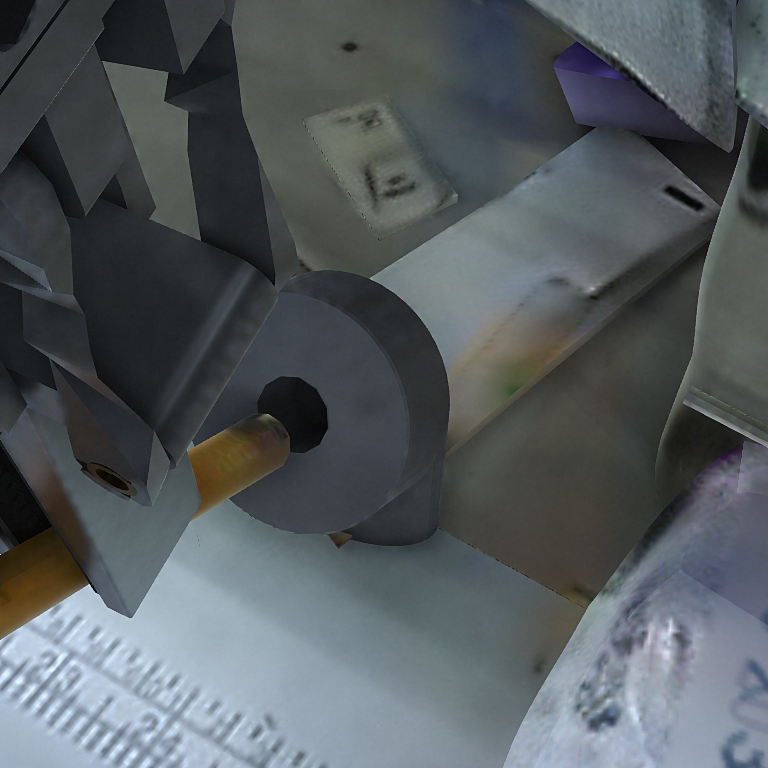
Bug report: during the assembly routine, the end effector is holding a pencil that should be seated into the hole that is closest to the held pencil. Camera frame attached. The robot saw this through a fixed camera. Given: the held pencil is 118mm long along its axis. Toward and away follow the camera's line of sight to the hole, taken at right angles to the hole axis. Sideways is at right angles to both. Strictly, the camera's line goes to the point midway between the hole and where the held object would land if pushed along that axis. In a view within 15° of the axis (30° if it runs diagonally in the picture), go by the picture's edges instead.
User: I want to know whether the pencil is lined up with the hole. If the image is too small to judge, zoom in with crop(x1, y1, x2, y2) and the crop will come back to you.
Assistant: crop(180, 320, 380, 520)
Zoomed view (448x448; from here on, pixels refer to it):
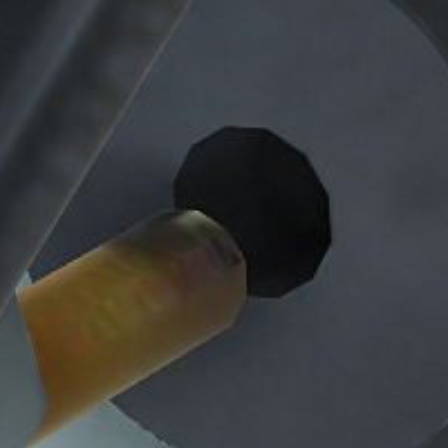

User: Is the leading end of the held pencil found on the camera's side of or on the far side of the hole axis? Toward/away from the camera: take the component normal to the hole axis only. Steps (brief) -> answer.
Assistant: Leading end at (190, 271), hole at (251, 212)
Gap along the axis ≈ 10.4 mm
Pushed straight in, it lands at (248, 238)
Its miss has a component of 15.7 px away from the camera
Scale that way ≈ 9.71 px/mm
Offset = 15.7 / 9.71 = 1.6 mm
Final answer: far side

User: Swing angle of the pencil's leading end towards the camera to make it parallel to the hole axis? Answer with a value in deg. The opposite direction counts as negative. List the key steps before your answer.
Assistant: If it were straight, the pencil would be seen about 34° from end-on
It's seen about 29° from end-on
Its back end leans 34 - 29 = 5° towards the camera, so its leading end points away from the camera
Final answer: 5
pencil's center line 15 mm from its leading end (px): (113, 316)
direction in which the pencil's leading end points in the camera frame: [0.35, -0.21, 0.91]
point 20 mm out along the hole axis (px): (137, 275)
